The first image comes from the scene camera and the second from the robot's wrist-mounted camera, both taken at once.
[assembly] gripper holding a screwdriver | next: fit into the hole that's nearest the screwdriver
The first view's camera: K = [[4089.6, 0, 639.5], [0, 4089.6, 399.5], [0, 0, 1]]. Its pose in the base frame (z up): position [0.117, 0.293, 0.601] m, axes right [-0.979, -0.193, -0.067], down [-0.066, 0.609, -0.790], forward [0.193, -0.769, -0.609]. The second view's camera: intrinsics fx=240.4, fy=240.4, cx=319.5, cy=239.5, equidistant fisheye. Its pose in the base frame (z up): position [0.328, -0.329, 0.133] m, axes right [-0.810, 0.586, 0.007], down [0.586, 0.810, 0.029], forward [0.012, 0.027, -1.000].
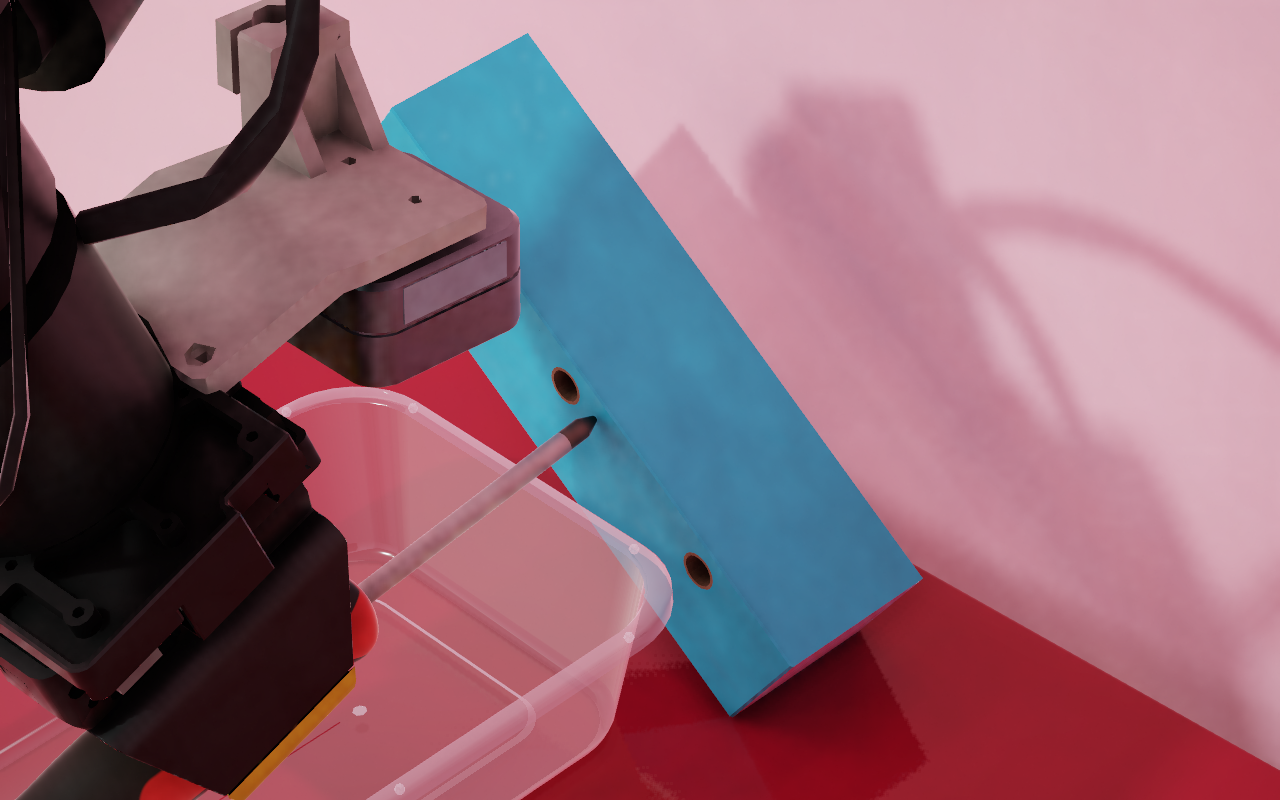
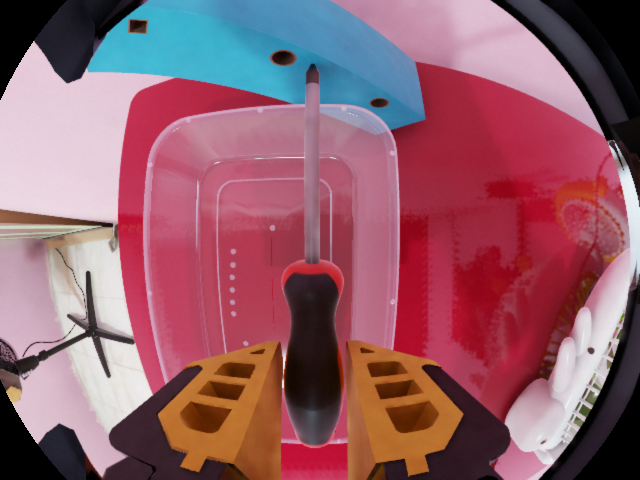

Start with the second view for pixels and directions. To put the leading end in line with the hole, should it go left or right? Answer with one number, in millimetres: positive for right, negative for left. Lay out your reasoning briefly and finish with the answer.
Leading end at (312, 64), hole at (283, 58)
Gap along the axis ≈ 0.6 mm
Pushed straight in, it lands at (312, 63)
Its miss has a component of 29.8 px right
Scale that way ≈ 2.95 px/mm
Offset = 29.8 / 2.95 = 10.1 mm
=> -10.1

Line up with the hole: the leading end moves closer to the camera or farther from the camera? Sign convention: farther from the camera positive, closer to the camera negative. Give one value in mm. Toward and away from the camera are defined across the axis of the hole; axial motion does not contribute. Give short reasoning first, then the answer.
The second view: leading end at (312, 64), hole at (283, 58)
The first view: leading end at (595, 417), hole at (565, 385)
Let g be the gap along the axis, d the offset away from the second view's camera, and s the offset to the right in the second view
s ≈ 10.1 mm
In the second view it looks 1.4 mm out along the axis: 0.75 g + 0.66 d - 0.05 s = 1.4
In the first view it looks 9.2 mm across the axis (down is positive): 0.64 d + 0.77 s = 9.2
Solving: g = 0.6 mm, d = 2.2 mm
=> -2.2

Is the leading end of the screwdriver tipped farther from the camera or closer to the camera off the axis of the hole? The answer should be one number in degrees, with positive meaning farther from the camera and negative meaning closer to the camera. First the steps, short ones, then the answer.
If it were straight, the screwdriver would be seen about 50° from end-on
It's seen about 57° from end-on
Its tail end leans 57 - 50 = 7° farther from the camera, so its leading end points closer to the camera
=> -7

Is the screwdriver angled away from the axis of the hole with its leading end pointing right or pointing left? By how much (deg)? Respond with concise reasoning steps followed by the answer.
Leading end at (312, 64)
50 mm back along its center line: (311, 205)
If it were straight, that would be at (310, 204)
The difference has a component of 2.5 px right
At about 3.32 px/mm, that's 2.5 / 3.32 = 0.8 mm
Its tail end leans asin(0.8 / 50) = 1° that way, so its leading end points left
=> left, 1°
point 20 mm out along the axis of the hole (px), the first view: (495, 428)
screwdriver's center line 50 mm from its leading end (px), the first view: (422, 550)
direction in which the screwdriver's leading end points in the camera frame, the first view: [0.72, -0.55, 0.43]
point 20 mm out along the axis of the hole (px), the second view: (279, 105)
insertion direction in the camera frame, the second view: [0.00, -1.00, -0.03]
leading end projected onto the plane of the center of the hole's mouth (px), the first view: (597, 416)
